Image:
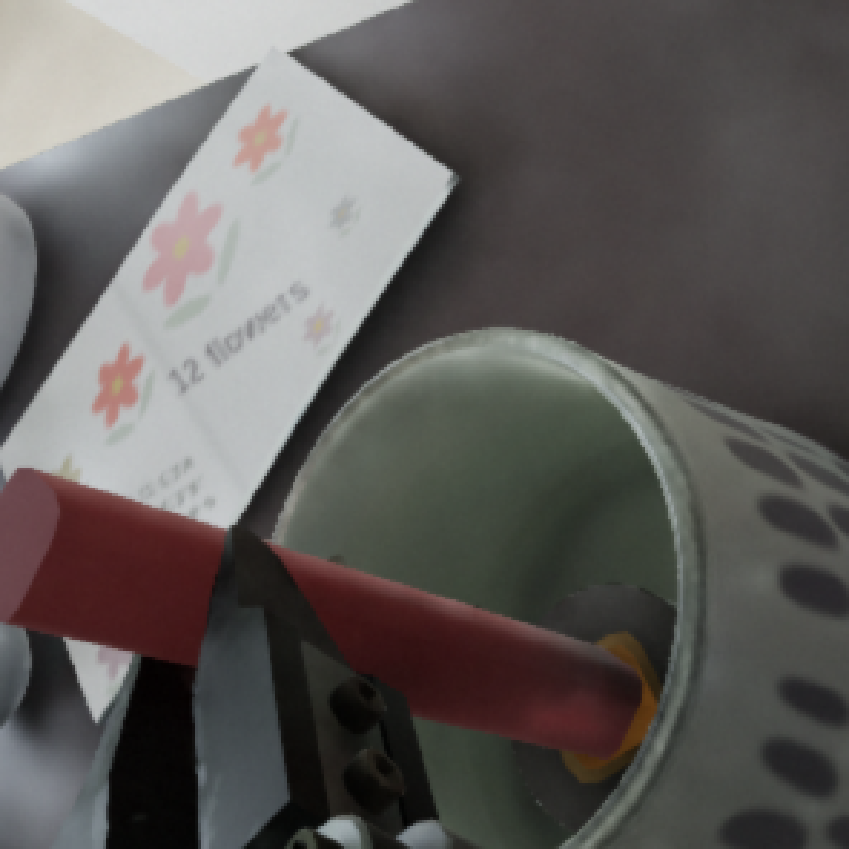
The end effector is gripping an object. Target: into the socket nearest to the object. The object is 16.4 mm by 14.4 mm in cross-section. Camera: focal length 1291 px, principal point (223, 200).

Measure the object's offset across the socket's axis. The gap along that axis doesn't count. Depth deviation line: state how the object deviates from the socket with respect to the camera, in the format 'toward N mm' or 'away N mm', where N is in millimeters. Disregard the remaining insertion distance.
toward 5.8 mm
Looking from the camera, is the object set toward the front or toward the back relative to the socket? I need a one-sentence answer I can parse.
It is set toward the front.
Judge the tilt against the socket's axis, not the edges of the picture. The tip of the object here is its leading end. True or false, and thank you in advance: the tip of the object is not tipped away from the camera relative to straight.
False
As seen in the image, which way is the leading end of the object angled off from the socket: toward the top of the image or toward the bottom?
top
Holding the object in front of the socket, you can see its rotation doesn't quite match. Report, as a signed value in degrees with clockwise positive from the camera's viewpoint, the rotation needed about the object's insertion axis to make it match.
+31 degrees
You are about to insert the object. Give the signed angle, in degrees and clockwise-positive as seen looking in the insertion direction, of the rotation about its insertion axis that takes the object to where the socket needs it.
+31°
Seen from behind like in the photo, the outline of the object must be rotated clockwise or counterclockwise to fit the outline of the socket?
clockwise
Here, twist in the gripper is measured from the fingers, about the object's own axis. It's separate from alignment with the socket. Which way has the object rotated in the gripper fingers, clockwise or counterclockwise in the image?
Counterclockwise
